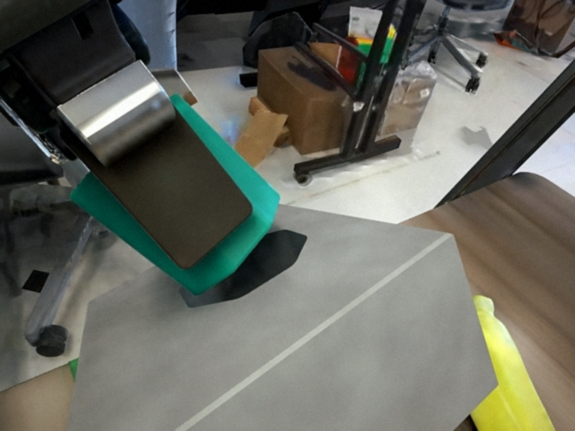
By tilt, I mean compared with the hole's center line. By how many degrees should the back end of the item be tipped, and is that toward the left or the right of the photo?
21.6°, toward the right.
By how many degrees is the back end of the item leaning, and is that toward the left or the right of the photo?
21.6°, toward the left.
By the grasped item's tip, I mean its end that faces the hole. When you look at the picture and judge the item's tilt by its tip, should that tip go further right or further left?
The tip should go further left.
